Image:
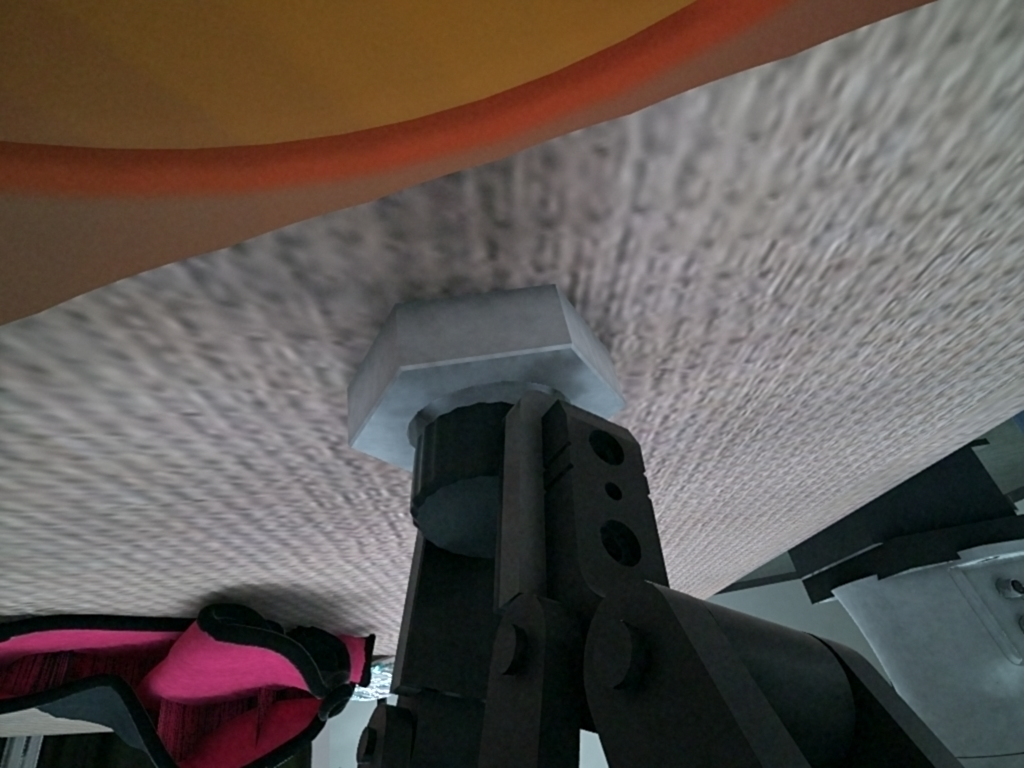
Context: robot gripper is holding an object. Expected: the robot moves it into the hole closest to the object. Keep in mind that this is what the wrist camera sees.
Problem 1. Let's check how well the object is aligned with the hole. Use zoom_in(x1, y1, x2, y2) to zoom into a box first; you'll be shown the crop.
zoom_in(320, 330, 670, 680)
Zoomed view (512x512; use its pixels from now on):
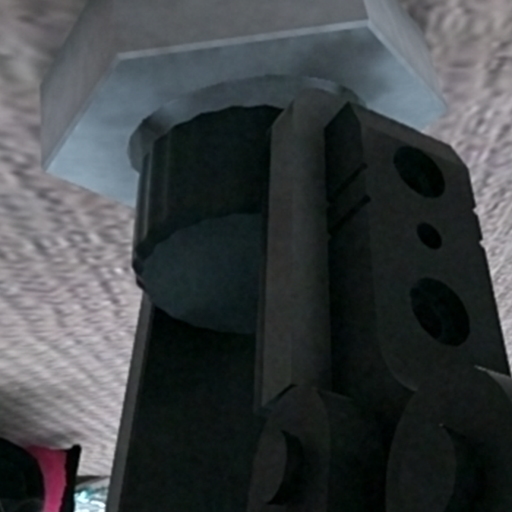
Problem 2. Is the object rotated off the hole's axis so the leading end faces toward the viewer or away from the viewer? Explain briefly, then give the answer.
If it were straight, the object would be seen about 66° from end-on
It's seen about 52° from end-on
Its rear end leans 66 - 52 = 14° toward the viewer, so its leading end points away from the viewer
Answer: away
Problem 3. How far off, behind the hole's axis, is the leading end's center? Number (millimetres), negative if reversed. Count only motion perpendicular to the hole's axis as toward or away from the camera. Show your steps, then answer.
Leading end at (253, 182), hole at (250, 141)
Gap along the axis ≈ 6.3 mm
Pushed straight in, it lands at (247, 142)
Its miss has a component of 0.5 px away from the viewer
Scale that way ≈ 3.19 px/mm
Offset = 0.5 / 3.19 = 0.2 mm
Answer: 0.2
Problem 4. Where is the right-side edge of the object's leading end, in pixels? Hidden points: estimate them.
(367, 172)
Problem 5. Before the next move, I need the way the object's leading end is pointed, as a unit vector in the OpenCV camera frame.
[-0.04, -0.70, 0.71]
